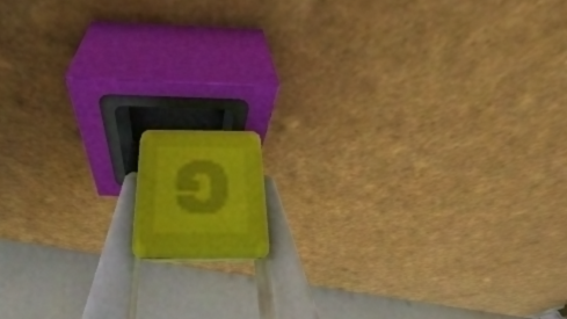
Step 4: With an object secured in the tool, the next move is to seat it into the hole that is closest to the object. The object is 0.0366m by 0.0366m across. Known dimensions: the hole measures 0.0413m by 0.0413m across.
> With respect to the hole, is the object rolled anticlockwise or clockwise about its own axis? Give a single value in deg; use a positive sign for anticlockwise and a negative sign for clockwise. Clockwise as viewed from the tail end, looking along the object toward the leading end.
1.0

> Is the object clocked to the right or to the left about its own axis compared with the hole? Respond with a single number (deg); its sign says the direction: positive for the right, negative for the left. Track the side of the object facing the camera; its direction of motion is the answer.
-1.0

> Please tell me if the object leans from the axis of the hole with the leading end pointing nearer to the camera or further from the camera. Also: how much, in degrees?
Nearer, 21.9°

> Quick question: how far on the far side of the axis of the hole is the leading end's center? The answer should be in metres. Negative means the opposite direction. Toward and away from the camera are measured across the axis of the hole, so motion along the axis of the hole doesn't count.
-0.0085

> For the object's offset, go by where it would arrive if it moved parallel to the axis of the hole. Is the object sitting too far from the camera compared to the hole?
No

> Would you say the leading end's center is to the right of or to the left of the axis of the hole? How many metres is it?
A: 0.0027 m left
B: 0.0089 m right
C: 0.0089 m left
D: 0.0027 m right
B

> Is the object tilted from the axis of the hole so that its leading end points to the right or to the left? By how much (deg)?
Left, 0.5°

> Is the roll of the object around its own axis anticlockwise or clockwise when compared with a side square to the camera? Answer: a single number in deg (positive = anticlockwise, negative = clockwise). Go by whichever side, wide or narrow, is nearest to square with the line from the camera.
-2.2

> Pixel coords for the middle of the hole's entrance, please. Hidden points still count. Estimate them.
(174,148)

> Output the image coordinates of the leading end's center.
(199,149)

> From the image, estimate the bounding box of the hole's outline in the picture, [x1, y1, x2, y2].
[113, 105, 235, 182]

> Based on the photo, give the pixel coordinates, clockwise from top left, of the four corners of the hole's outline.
(113,105), (235,109), (222,182), (126,180)

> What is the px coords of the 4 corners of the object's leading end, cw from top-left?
(141,127), (260,128), (241,165), (152,164)

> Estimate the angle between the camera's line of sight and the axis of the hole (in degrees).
47.5°

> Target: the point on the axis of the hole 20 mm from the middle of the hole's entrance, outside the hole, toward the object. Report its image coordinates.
(172,191)

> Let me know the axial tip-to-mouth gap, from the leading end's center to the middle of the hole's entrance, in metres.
0.0077 m

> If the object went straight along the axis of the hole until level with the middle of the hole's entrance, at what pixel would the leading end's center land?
(198,133)

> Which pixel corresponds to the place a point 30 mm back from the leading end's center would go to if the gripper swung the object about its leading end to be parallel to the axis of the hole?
(199,226)
